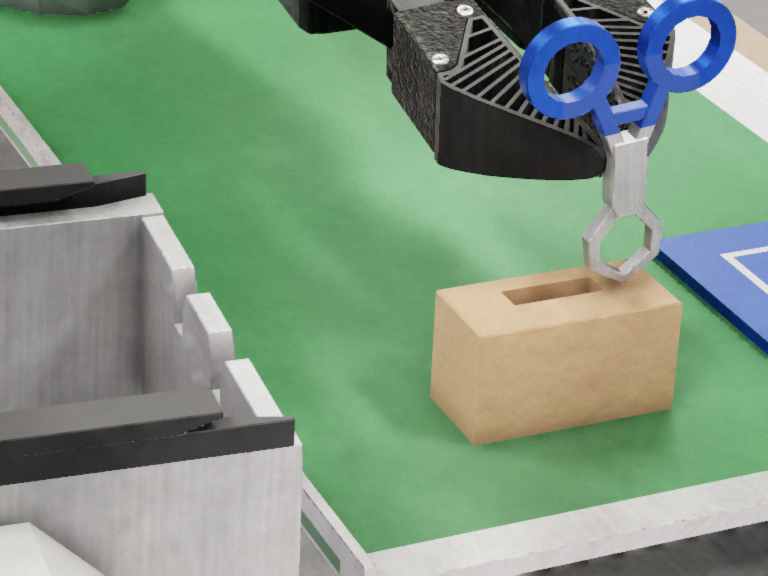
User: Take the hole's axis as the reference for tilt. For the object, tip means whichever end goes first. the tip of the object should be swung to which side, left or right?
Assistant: left
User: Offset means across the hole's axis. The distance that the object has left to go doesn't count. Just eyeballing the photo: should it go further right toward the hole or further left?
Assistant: It should go further left.
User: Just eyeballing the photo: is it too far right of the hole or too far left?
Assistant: It's too far right.
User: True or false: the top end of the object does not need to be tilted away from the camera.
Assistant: False
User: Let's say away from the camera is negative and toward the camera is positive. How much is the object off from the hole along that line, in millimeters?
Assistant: -3 mm
